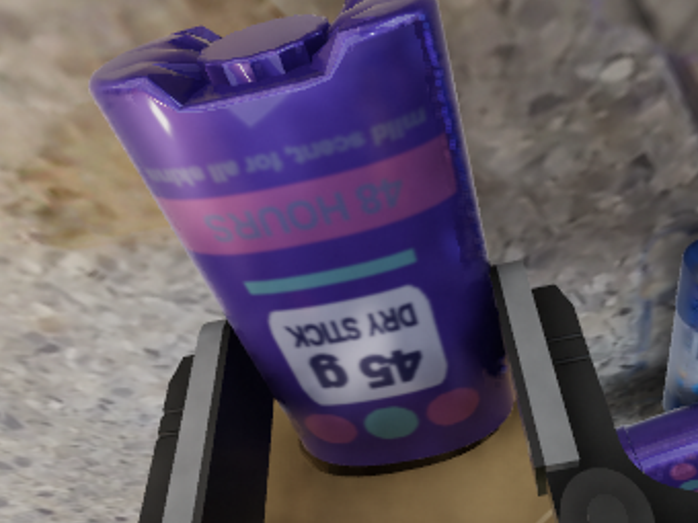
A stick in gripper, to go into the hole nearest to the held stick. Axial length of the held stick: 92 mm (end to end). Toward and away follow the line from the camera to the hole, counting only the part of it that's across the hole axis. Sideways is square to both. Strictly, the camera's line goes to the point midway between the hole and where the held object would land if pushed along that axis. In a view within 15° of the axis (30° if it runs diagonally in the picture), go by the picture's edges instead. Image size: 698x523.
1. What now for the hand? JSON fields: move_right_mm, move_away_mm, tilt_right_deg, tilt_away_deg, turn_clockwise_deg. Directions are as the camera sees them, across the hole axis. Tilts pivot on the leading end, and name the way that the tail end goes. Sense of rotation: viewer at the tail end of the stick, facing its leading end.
{"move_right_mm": -1.7, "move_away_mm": 1.9, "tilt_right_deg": -4, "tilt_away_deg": -3, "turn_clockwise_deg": 0}
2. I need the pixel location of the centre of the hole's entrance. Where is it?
(401, 410)
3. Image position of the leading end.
(406, 405)
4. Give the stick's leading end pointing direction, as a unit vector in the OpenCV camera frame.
[0.21, 0.80, 0.56]
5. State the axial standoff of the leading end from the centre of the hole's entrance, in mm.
4 mm
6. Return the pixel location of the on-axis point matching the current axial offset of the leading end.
(396, 402)
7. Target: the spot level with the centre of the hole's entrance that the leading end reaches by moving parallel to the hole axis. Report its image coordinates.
(410, 413)
